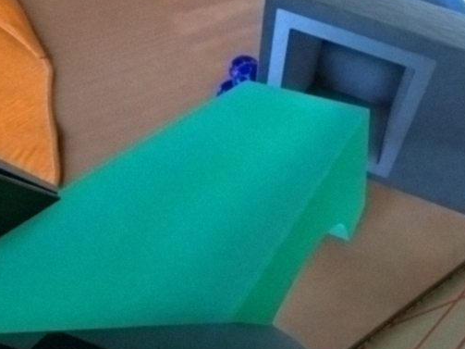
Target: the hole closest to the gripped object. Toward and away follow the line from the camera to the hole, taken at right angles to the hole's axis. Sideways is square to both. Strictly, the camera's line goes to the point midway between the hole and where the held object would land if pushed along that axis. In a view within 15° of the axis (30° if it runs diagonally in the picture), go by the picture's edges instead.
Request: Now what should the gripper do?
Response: Tilt the gripped object's tail end 7° right and 6° closer to the camera, pivoting on its leading end. Roll it 13° clockwise, as seen from its tail end. Shift the gripped object 2 mm closer to the camera. Then guide it straight in.

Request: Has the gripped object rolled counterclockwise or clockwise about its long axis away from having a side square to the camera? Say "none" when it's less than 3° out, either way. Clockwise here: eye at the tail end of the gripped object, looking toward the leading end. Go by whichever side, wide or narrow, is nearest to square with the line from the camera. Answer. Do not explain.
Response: Counterclockwise

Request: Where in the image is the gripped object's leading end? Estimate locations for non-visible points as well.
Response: [308, 144]

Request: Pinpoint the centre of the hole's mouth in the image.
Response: [337, 101]

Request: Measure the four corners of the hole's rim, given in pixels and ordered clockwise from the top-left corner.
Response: [289, 27], [416, 69], [378, 164], [274, 127]

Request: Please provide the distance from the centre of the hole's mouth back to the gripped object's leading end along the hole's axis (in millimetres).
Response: 19

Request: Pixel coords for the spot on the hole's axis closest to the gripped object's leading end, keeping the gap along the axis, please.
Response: [314, 139]

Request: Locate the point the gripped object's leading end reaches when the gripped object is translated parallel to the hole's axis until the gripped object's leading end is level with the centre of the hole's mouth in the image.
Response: [331, 105]
